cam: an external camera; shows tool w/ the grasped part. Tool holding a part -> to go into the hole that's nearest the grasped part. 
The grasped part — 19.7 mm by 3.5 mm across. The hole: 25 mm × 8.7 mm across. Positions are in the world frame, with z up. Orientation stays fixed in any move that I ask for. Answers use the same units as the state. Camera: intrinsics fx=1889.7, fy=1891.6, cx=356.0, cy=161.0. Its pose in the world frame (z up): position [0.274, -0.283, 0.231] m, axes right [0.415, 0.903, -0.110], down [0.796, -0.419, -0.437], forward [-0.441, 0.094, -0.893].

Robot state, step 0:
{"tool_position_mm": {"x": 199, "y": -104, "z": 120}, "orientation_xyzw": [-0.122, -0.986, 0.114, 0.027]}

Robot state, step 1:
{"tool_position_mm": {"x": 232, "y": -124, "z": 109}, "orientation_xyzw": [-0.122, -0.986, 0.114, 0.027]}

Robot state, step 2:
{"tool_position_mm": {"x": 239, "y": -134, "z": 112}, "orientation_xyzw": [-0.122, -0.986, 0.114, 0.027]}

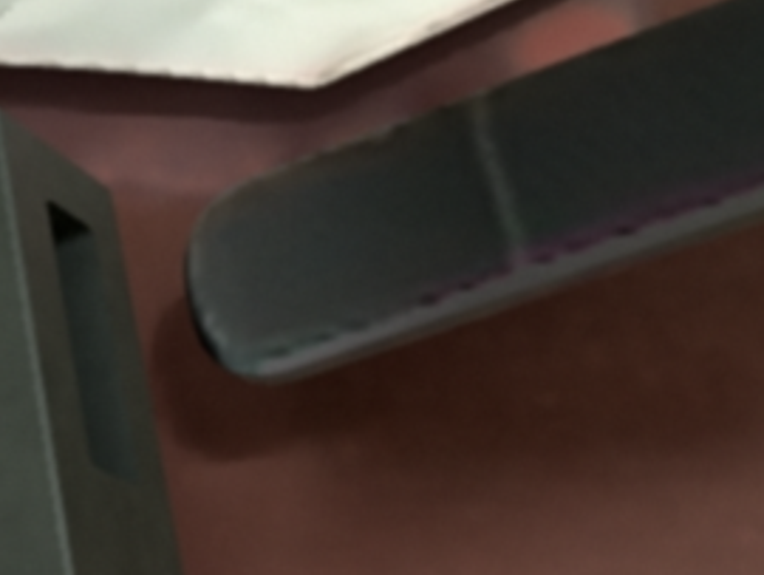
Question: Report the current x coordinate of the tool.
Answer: 239
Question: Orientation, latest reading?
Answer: [-0.122, -0.986, 0.114, 0.027]
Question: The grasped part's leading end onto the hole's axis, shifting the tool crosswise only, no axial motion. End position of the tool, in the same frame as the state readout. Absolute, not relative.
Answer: {"x": 245, "y": -139, "z": 127}
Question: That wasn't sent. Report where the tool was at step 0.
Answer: {"x": 199, "y": -104, "z": 120}
